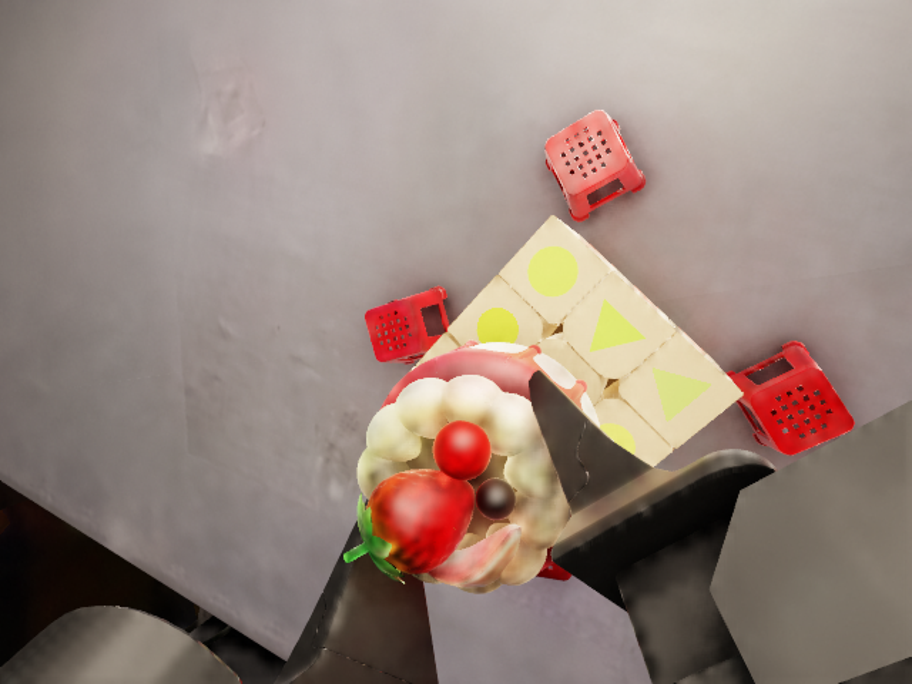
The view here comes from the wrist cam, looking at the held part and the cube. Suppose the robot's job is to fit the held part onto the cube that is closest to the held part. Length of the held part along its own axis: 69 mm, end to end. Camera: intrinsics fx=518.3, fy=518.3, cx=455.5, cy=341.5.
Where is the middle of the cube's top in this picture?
(552, 386)
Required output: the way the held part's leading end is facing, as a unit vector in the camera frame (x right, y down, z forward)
[0.34, -0.10, 0.93]
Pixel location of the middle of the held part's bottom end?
(504, 442)
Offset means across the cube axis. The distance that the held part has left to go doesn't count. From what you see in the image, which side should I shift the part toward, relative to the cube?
The right
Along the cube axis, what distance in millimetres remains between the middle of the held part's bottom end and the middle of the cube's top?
Can't tell exactly from nearly end-on: roughly 13 to 34 mm. A side view would help.
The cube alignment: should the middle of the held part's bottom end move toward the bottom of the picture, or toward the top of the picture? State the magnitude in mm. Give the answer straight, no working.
up, 15.5 mm
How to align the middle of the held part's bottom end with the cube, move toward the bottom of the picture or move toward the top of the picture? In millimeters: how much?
up, 15.5 mm
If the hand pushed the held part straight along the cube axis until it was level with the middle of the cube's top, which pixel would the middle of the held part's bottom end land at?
(520, 425)
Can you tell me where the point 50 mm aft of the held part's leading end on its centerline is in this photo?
(452, 499)
